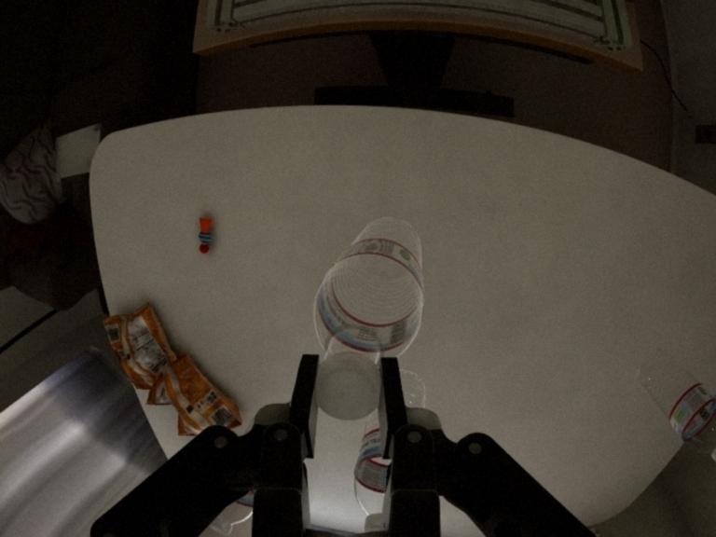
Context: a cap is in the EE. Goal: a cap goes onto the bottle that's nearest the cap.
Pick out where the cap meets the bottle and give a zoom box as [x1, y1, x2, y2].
[290, 310, 390, 410]
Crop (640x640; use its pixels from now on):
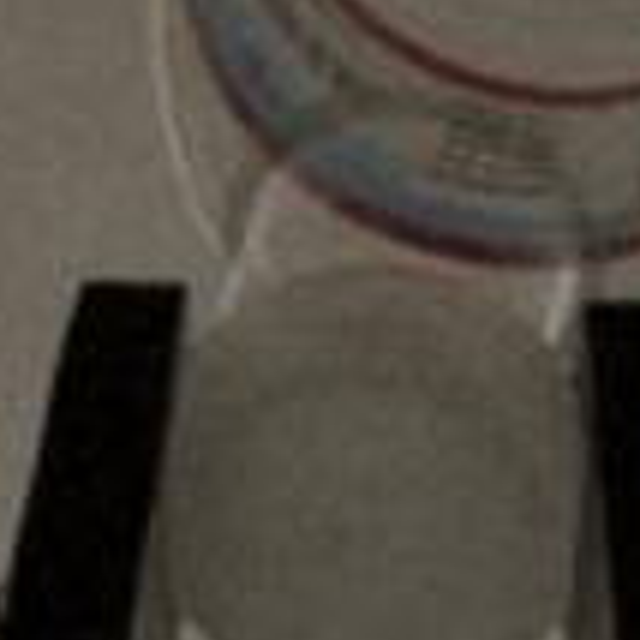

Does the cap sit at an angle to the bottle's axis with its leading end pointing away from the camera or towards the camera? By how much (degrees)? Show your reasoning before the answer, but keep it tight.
If it were straight, the cap would be seen about 41° from end-on
It's seen about 27° from end-on
Its tail end leans 41 - 27 = 14° towards the camera, so its leading end points away from the camera
Final answer: away, 14 degrees

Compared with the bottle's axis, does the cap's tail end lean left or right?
right

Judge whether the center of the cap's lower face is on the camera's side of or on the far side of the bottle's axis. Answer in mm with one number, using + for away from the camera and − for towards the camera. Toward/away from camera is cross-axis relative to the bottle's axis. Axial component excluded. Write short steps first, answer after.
Leading end at [374, 455], bottle at [383, 344]
Gap along the axis ≈ 4.5 mm
Pushed straight on, it lands at [386, 414]
Its miss has a component of 65.9 px away from the camera
Scale that way ≈ 11.4 px/mm
Offset = 65.9 / 11.4 = 5.8 mm
Final answer: +5.8
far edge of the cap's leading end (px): [325, 627]
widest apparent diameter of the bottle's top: 333 px
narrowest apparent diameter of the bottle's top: 260 px
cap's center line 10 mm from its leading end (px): [373, 526]
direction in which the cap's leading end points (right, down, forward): [-0.03, -0.11, 0.99]
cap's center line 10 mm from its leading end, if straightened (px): [344, 552]
